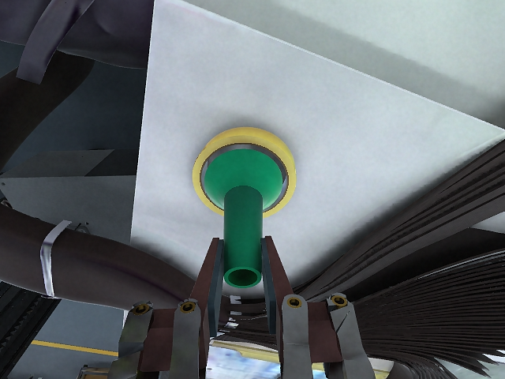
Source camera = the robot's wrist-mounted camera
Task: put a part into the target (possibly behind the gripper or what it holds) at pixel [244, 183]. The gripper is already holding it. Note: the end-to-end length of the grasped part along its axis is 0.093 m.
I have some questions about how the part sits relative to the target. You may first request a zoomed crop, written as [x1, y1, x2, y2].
[130, 110, 330, 310]
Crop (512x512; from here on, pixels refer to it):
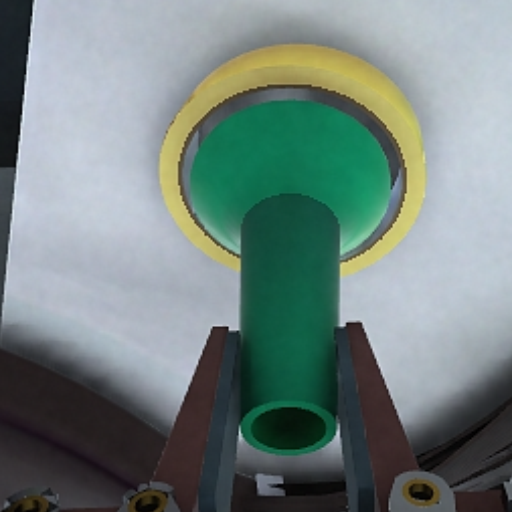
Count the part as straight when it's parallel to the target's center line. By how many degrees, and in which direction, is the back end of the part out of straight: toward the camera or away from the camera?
5°, away from the camera
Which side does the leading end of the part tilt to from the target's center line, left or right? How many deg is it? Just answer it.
left, 2°
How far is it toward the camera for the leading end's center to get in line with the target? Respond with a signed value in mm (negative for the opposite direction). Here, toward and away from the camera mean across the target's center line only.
-4.5
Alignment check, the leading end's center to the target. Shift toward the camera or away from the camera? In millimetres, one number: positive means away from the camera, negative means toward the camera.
4.5
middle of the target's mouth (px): (292,187)
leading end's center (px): (290,187)
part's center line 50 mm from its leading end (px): (288,291)
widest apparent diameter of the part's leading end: 199 px
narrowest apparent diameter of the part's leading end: 160 px
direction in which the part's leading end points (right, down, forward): [-0.02, -0.62, 0.79]
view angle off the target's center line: 32°
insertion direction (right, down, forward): [0.01, -0.55, 0.84]
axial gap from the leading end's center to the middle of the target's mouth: 7.7 mm
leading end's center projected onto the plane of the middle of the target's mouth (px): (291,176)
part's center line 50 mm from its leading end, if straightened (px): (284,281)
